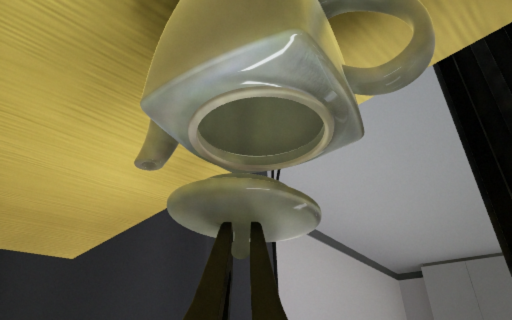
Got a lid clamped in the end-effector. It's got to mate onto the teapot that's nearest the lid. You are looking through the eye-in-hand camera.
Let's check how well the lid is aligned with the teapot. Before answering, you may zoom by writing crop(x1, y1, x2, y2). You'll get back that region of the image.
crop(90, 40, 370, 320)
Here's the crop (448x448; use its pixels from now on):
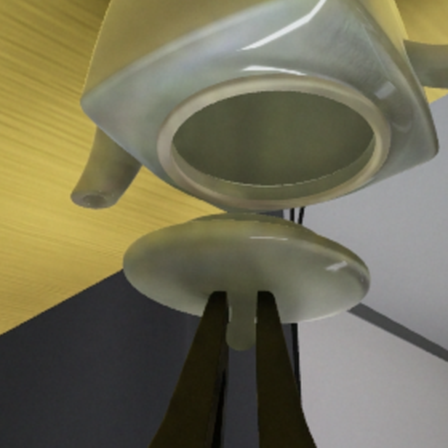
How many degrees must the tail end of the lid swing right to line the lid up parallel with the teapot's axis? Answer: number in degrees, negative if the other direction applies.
5
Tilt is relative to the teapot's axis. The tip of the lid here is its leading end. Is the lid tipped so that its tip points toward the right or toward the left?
Its tip points toward the right.
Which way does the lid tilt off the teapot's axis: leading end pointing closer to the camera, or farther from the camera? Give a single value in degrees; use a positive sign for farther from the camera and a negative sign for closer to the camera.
1
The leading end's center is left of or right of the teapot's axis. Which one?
left
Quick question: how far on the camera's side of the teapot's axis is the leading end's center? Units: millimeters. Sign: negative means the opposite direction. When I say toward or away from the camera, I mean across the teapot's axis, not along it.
-26.2
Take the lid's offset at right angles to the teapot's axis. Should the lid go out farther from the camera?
No
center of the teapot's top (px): (274, 157)
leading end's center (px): (249, 249)
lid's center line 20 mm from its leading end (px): (241, 331)
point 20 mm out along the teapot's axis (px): (277, 245)
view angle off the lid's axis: 66 degrees
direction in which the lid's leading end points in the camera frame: [0.07, -0.86, 0.50]
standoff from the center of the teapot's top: 9.2 mm
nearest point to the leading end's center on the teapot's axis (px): (275, 196)
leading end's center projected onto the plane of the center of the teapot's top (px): (248, 215)
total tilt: 5 degrees
